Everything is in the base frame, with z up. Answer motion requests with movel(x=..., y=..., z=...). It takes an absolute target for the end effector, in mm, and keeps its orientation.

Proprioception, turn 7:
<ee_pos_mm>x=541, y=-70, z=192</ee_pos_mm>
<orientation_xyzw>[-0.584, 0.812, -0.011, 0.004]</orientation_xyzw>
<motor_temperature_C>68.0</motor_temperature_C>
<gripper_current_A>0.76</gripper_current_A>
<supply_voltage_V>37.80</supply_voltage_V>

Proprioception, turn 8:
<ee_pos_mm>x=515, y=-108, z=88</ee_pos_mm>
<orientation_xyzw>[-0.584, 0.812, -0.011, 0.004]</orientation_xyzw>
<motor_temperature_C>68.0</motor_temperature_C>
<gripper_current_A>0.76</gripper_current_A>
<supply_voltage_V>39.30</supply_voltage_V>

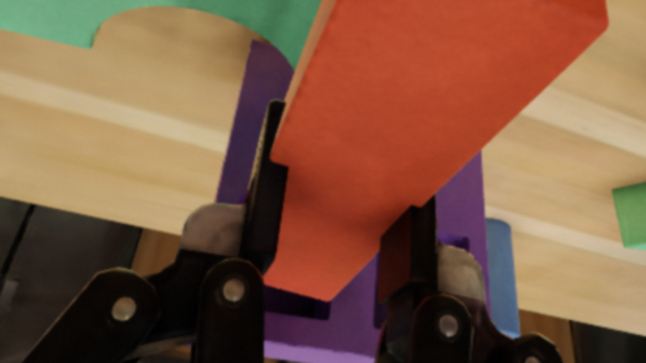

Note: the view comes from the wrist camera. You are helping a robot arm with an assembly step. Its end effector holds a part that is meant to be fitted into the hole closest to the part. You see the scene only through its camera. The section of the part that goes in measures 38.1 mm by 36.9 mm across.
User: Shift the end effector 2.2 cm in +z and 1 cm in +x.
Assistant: movel(x=525, y=-108, z=110)
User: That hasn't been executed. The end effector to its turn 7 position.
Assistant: movel(x=541, y=-70, z=192)
